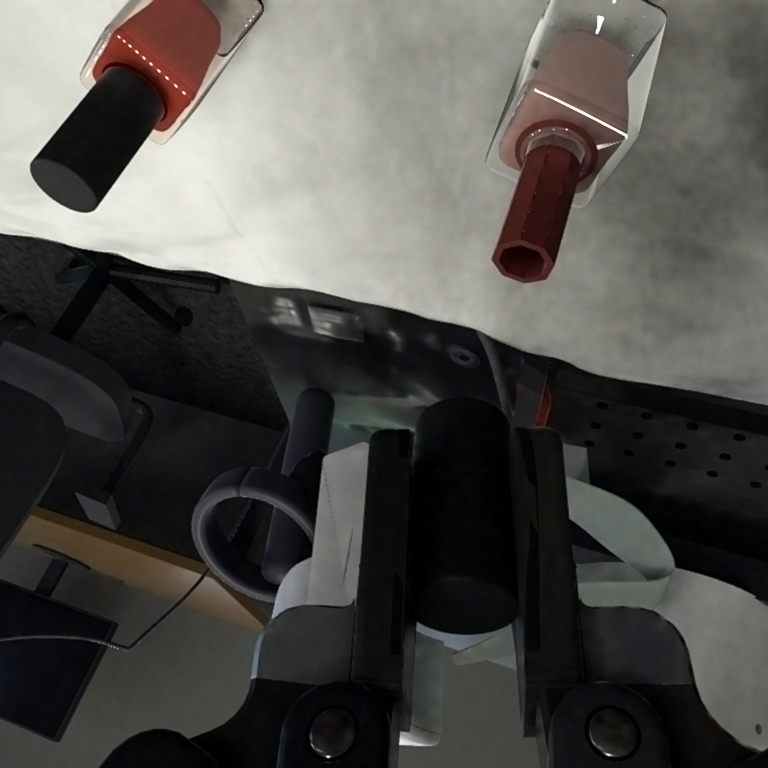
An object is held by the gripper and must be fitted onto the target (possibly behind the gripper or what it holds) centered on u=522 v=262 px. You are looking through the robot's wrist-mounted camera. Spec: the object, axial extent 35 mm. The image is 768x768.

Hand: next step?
Tilt the object's rear end 13° to the left and 18° away from the viewer, pivoting on its leading end. Shift the object 1.4 mm to the right and 2.5 mm toward the viewer. Then push it straight on.
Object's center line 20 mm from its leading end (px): [462, 523]
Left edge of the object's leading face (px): [415, 422]
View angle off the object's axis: 47°
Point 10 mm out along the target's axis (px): [510, 300]
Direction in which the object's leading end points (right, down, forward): [0.08, -0.69, 0.72]
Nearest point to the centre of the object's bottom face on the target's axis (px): [471, 426]
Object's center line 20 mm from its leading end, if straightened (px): [429, 533]
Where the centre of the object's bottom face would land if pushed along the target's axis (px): [513, 268]
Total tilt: 22°
